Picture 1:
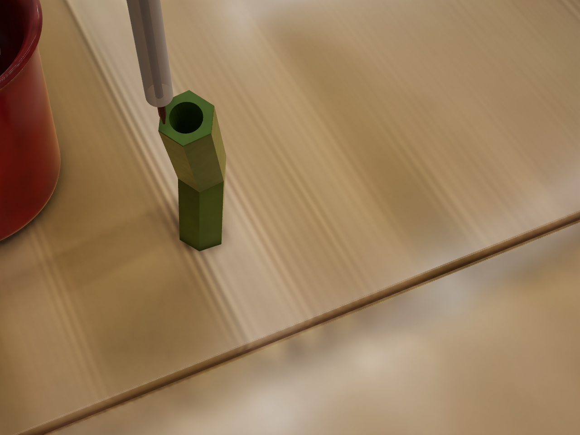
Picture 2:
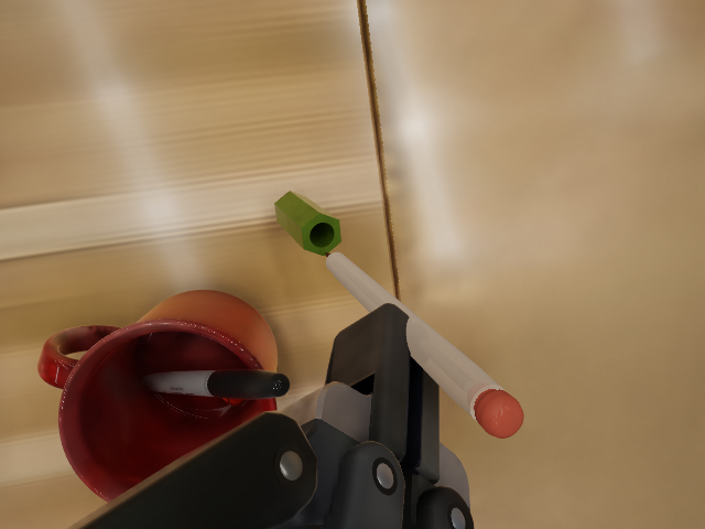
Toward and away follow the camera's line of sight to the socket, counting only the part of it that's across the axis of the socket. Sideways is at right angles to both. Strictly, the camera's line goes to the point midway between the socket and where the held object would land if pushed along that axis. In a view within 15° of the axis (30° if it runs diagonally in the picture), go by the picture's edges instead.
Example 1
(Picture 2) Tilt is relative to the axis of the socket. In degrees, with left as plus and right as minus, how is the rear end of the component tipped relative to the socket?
+5°
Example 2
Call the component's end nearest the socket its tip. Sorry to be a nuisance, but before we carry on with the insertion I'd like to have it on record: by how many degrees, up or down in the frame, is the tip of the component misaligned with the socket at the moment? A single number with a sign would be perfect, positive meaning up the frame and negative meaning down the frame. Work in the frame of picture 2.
-6°
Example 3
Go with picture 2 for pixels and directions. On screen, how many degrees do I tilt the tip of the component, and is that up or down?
6°, up
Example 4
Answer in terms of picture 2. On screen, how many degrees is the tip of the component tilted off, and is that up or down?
6°, down
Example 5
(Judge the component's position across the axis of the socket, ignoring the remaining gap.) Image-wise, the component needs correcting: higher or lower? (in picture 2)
Higher
